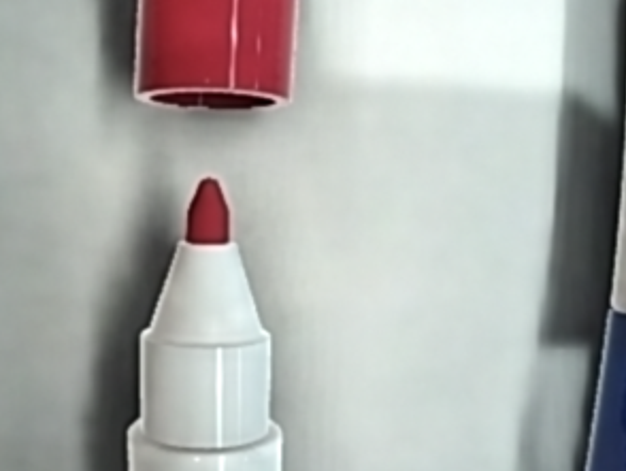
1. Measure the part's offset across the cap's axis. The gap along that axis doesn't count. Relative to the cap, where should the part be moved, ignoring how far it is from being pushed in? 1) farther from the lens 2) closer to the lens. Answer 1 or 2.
1
